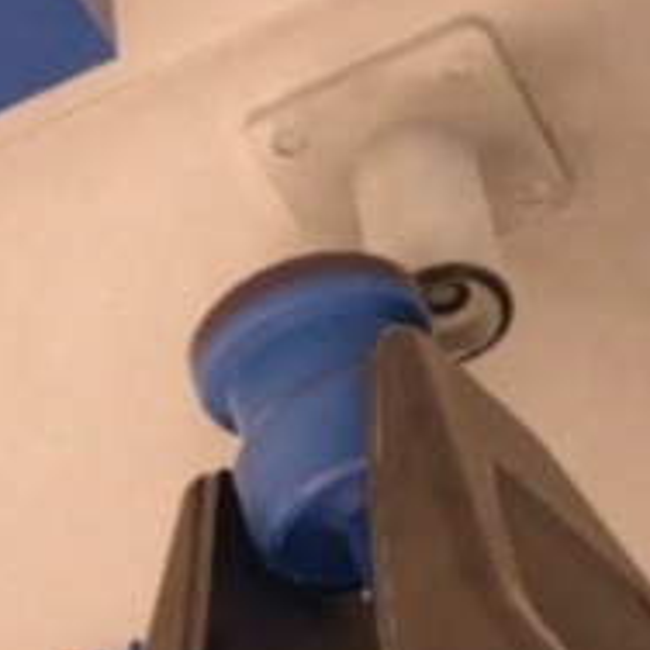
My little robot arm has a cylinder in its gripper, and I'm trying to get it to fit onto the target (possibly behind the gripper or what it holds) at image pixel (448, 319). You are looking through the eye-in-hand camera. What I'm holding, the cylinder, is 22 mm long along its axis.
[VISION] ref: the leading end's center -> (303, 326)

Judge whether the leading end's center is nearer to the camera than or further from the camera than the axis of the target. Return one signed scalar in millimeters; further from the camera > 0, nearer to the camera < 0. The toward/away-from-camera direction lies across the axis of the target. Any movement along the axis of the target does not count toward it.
-6
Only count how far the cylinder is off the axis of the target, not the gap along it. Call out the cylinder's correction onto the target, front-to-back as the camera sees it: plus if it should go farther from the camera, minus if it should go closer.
+6 mm
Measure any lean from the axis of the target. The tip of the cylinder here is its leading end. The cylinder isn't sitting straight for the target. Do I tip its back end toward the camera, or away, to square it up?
Toward
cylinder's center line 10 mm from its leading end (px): (351, 458)
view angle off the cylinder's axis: 54 deg
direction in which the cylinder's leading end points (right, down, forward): [-0.27, -0.75, 0.60]
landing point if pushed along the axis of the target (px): (295, 279)
